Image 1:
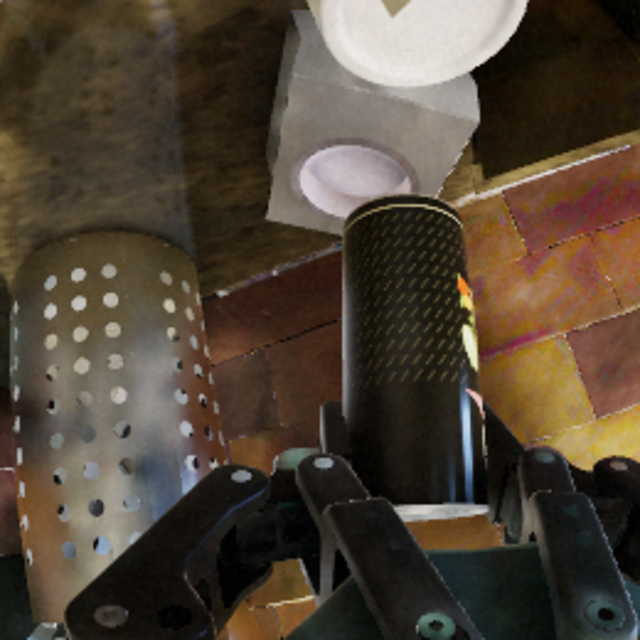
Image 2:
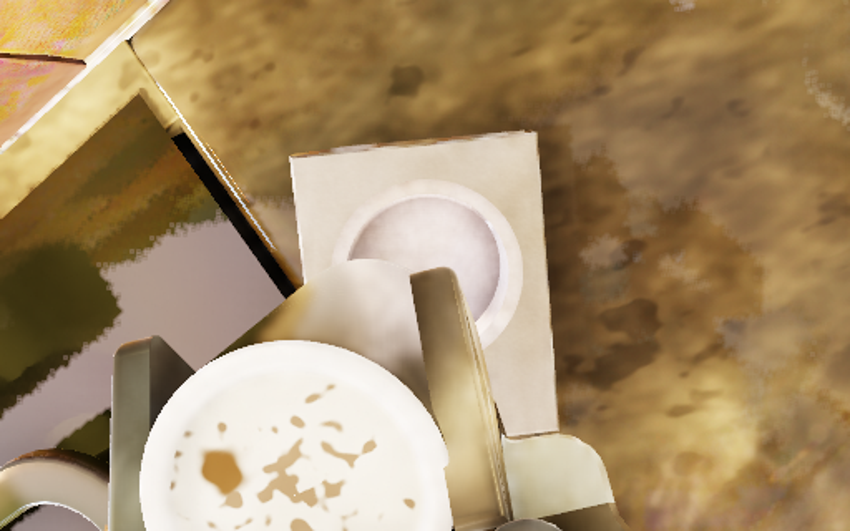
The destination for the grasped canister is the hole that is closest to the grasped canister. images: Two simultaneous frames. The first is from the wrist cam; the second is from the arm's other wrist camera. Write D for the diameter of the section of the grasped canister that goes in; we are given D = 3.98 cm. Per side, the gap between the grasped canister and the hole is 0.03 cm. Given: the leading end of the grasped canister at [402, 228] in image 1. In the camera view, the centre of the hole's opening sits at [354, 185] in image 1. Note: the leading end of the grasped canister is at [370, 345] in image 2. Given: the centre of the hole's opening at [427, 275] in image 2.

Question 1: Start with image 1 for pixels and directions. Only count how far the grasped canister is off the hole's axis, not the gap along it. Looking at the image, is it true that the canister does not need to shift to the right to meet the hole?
Yes
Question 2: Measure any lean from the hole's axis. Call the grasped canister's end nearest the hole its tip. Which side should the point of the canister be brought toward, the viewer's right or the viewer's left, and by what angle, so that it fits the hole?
The viewer's right, 7°
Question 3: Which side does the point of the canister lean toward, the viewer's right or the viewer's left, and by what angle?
The viewer's left, 7°
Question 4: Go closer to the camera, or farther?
Farther.
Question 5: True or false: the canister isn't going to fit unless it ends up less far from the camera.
False
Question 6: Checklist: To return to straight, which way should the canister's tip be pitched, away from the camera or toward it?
The tip should be pitched 4° away from the camera.
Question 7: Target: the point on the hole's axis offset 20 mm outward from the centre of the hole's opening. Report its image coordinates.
[349, 227]
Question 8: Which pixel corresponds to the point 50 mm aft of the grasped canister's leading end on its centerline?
[413, 372]
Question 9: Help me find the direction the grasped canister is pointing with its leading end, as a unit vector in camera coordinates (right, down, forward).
[0.00, -0.93, 0.37]
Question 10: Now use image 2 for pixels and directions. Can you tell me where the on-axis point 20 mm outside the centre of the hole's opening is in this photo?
[435, 288]
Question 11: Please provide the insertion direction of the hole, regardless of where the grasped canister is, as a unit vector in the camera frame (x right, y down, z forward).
[-0.08, -0.15, 0.99]
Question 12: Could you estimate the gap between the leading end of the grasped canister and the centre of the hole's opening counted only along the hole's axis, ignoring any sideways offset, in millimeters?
23.4 mm
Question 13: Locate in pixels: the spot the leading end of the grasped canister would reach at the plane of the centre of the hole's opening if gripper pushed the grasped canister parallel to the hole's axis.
[367, 323]
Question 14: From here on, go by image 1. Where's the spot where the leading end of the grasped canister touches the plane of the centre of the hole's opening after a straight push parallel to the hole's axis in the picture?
[405, 176]
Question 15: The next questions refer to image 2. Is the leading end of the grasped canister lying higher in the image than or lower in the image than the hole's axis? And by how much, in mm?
Lower, 12.1 mm
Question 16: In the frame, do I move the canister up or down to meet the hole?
up
